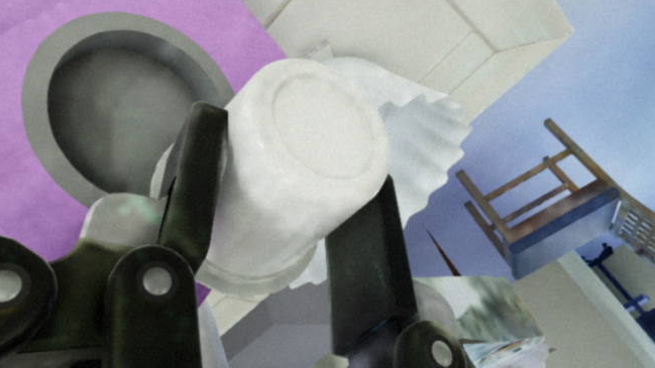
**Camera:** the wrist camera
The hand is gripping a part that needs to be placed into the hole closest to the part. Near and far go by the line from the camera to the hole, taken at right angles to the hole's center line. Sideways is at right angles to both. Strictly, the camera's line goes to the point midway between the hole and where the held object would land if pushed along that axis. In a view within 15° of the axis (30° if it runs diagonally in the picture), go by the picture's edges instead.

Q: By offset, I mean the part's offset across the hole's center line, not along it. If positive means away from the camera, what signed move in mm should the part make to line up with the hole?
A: -4.3 mm
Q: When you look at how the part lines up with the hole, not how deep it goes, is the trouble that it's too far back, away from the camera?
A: Yes
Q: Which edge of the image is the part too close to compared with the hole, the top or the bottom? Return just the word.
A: bottom
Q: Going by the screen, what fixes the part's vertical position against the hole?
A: Bring it higher
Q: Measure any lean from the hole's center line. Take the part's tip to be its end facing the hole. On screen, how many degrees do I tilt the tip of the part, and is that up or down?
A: 11°, up
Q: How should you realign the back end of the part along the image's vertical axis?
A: Tilt it down
